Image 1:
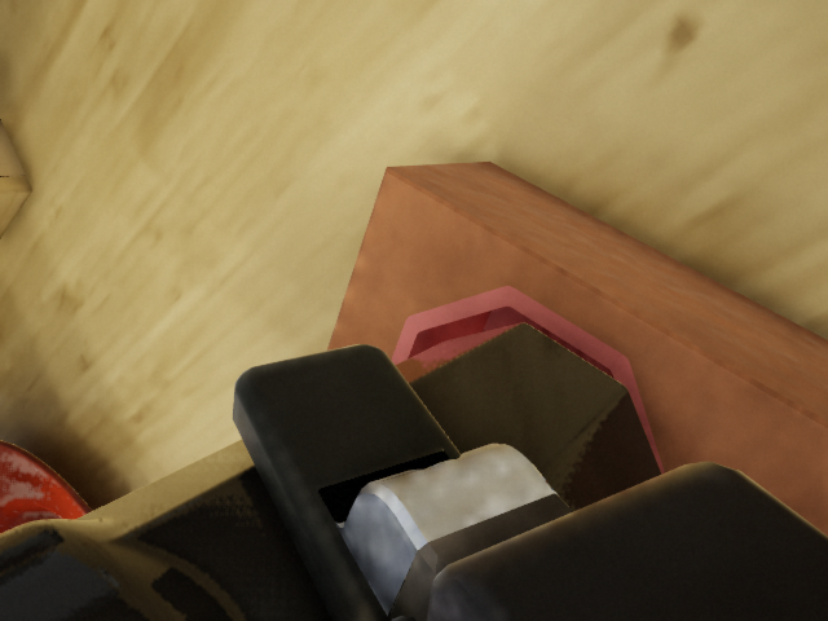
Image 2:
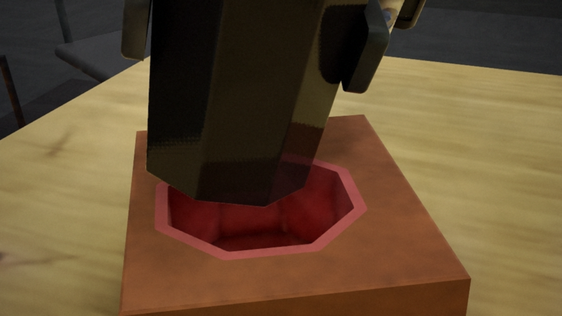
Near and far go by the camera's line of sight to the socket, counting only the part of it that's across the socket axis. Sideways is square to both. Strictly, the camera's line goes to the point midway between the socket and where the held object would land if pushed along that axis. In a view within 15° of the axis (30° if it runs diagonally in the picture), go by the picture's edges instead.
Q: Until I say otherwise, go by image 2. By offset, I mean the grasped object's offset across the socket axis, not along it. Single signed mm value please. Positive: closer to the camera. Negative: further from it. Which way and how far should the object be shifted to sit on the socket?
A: 7.4
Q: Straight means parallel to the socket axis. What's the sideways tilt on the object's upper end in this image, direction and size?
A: Right, 12°
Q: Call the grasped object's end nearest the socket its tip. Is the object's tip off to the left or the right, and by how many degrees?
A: The left, 12°
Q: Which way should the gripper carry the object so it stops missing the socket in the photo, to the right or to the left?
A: It should carry it to the right.
